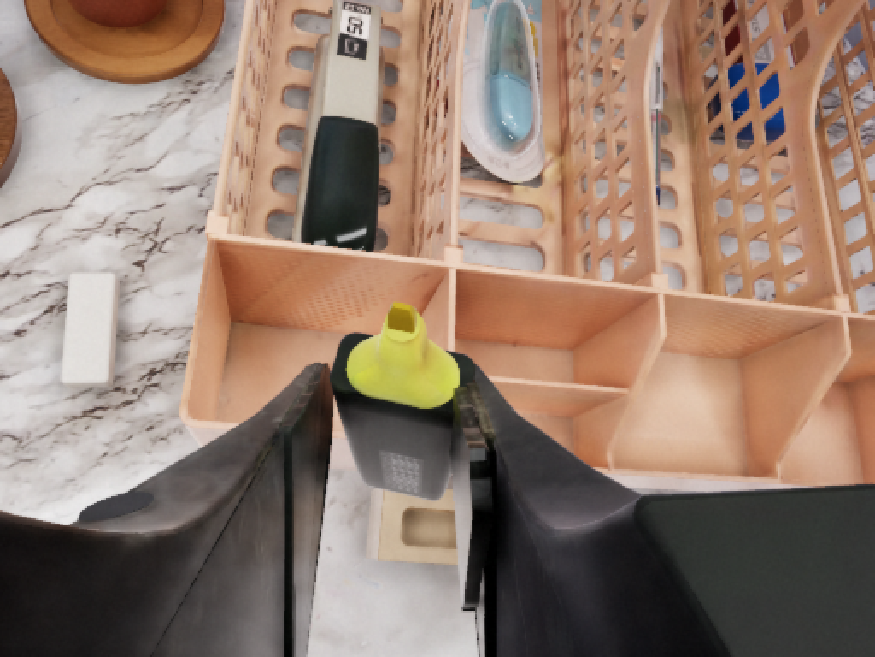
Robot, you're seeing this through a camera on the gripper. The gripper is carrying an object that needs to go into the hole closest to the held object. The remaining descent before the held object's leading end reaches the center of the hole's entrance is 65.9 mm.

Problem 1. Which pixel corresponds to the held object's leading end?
(405, 475)
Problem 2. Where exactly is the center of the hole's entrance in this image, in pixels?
(436, 528)
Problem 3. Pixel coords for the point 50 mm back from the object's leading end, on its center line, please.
(404, 414)
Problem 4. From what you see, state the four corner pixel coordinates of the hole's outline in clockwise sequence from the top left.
(402, 506), (471, 511), (469, 550), (399, 545)
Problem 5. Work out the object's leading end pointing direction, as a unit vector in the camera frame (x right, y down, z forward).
[-0.04, 0.47, 0.88]
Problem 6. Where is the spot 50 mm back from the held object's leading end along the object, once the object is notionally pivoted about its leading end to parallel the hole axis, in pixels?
(446, 452)
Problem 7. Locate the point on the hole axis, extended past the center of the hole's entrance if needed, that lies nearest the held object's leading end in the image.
(486, 522)
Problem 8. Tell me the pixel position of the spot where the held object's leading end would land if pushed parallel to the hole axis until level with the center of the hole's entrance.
(373, 492)
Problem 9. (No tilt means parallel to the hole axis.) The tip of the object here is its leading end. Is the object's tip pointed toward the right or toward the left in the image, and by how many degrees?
Toward the right, 11°
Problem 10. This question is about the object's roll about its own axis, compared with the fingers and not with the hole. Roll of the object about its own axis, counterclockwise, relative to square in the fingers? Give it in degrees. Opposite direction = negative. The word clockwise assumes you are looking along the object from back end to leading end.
-13
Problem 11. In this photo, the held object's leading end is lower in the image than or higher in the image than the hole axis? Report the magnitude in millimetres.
higher, 13.1 mm
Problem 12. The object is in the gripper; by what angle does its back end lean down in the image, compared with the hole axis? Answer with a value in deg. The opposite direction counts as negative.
-10
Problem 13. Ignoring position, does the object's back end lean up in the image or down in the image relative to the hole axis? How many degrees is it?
up, 10°
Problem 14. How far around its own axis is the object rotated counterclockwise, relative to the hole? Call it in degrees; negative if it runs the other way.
-10
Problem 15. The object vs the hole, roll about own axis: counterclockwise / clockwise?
clockwise
